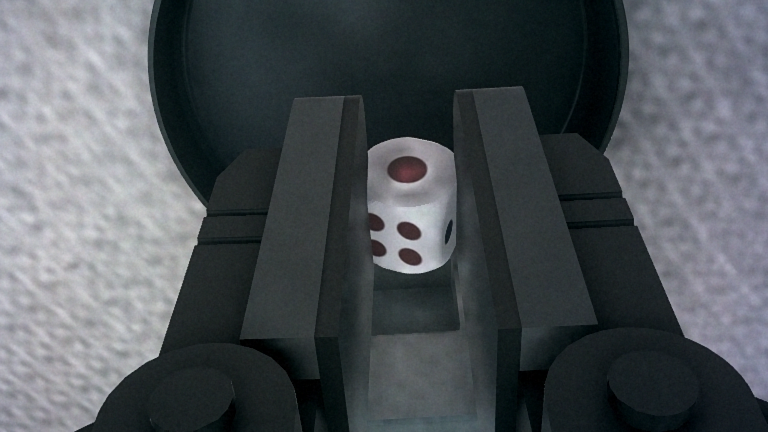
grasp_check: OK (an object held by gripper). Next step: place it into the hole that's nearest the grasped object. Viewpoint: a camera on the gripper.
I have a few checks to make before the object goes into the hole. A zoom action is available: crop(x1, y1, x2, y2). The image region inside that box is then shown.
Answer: crop(180, 32, 580, 432)
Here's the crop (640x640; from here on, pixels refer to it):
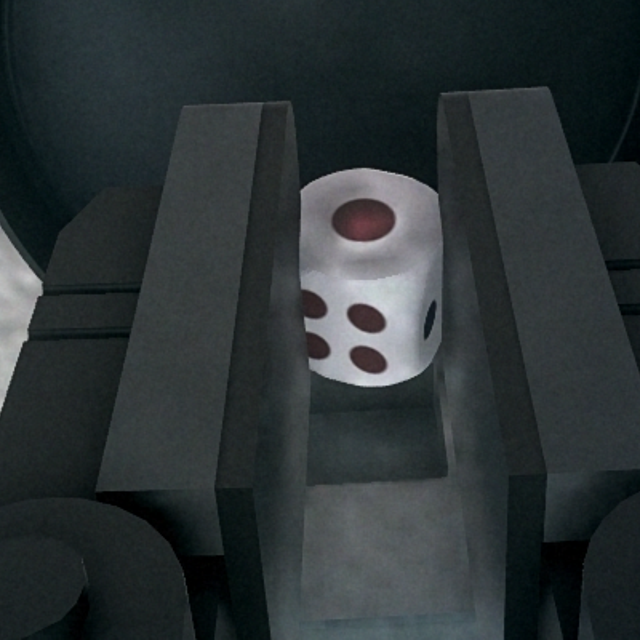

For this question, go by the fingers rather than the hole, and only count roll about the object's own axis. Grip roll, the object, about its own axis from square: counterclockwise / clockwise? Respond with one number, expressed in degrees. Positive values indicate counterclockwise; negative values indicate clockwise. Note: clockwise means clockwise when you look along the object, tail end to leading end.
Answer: -21.4

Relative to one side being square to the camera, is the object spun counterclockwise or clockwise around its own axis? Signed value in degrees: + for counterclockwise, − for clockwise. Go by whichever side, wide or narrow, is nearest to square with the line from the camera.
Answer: -21.7

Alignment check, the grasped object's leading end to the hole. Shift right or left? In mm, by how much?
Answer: 0.3 mm left

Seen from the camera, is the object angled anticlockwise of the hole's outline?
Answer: No

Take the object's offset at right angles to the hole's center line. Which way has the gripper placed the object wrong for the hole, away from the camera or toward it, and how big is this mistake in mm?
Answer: Toward the camera, 6.9 mm.

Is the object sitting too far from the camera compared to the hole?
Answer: No
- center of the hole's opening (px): (368, 421)
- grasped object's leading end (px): (368, 330)
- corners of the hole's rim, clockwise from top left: (294, 369), (435, 361), (449, 477), (297, 486)
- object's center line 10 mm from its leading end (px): (364, 230)
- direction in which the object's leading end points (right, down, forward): [0.05, 0.69, 0.72]
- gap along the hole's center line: 19.7 mm
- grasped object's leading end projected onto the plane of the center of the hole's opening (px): (374, 487)
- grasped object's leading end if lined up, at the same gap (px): (362, 263)
